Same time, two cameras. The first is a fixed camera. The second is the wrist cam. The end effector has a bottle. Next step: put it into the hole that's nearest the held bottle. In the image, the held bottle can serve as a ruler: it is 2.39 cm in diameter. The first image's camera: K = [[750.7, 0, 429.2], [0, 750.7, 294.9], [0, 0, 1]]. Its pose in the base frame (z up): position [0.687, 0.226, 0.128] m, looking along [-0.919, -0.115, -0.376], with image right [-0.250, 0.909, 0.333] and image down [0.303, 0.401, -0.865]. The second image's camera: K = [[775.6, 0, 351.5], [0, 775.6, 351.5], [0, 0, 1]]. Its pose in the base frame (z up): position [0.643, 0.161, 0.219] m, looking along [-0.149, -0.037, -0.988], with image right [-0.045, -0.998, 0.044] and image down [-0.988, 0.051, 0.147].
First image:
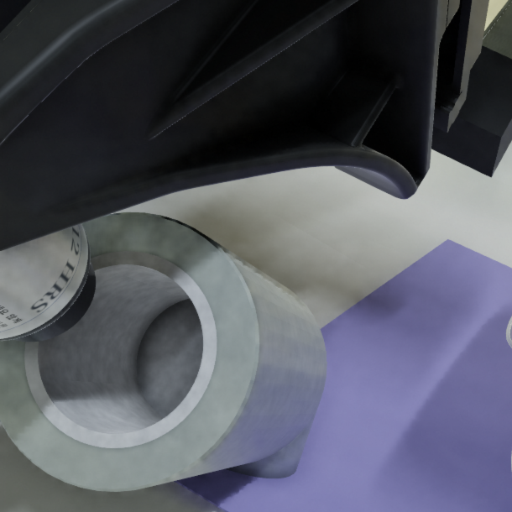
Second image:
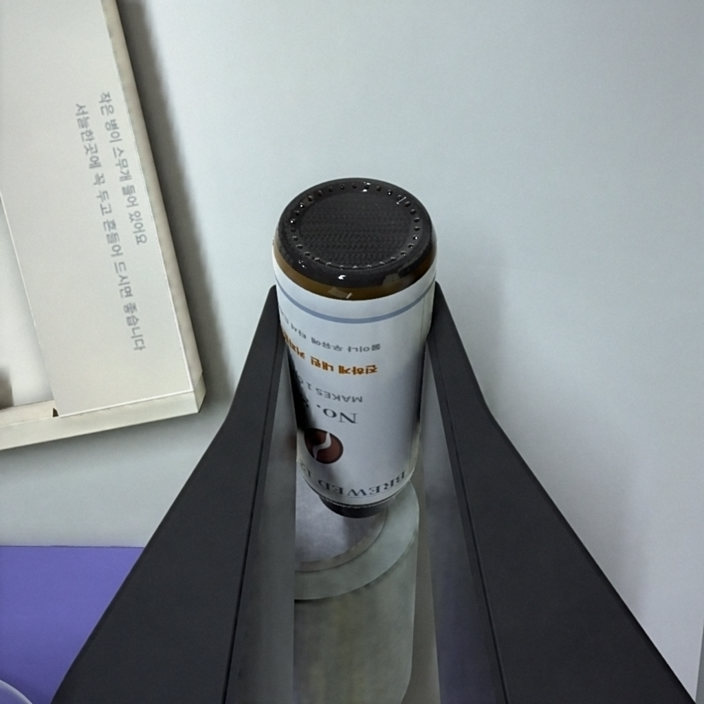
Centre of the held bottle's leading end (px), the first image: (39, 289)
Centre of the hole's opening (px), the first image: (120, 347)
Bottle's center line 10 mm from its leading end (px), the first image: (9, 265)
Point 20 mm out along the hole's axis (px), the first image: (56, 336)
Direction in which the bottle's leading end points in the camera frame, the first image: [-0.04, 0.35, 0.94]
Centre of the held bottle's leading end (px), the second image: (357, 480)
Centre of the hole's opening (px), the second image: (309, 507)
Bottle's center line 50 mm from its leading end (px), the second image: (355, 320)
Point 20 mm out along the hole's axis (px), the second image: (304, 442)
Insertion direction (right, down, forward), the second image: [0.02, 0.80, 0.61]
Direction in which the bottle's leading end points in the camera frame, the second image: [0.01, 0.64, 0.77]
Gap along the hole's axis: 12.5 mm
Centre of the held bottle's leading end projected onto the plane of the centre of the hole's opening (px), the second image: (358, 519)
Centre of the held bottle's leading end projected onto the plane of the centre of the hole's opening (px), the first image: (79, 300)

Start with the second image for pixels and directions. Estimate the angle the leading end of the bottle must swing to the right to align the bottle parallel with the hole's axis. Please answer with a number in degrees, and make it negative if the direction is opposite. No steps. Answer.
-0.2

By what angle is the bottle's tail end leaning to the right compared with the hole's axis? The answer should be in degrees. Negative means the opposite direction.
-0.2

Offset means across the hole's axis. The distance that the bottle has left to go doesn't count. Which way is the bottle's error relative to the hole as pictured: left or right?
Right

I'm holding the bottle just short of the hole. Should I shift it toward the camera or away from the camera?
I should shift it away from the camera.

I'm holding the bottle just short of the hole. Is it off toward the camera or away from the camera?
It's off toward the camera.

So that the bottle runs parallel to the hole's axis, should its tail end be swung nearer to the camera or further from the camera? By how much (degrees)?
Further, 13.0°
